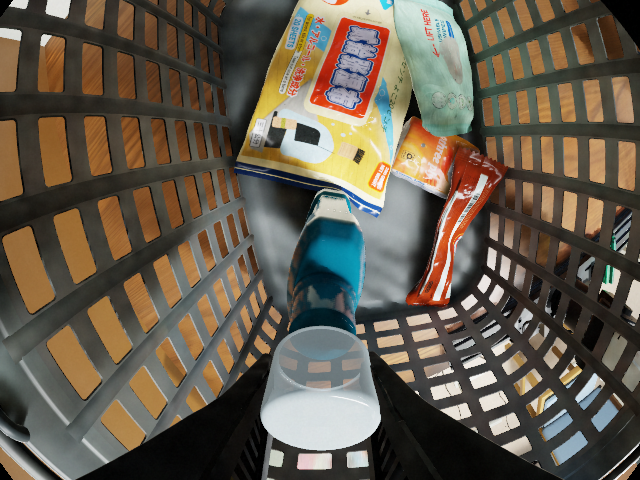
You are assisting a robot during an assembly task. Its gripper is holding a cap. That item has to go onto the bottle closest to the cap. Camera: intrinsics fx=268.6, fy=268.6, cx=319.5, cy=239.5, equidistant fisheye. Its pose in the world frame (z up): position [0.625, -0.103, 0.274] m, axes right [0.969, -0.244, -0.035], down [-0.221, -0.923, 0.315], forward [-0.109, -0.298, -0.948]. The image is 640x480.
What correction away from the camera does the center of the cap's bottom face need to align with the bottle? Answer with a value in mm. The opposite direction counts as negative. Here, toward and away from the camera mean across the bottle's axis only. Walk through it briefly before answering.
Leading end at (321, 361), bottle at (322, 337)
Gap along the axis ≈ 11.7 mm
Pushed straight on, it lands at (322, 340)
Its miss has a component of 3.0 px away from the camera
Scale that way ≈ 1.99 px/mm
Offset = 3.0 / 1.99 = 1.5 mm
So: -1.5
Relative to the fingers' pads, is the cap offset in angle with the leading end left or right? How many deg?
Right, 1°
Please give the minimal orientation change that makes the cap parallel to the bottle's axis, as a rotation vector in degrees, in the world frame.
[0, -1, 0]
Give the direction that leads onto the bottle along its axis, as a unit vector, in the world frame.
[0.00, 0.00, -1.00]
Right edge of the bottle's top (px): (356, 338)
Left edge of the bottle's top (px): (288, 335)
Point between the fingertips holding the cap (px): (321, 372)
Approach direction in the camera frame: [0.04, -0.32, 0.95]
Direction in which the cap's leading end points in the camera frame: [0.02, -0.32, 0.95]
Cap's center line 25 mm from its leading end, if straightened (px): (318, 421)
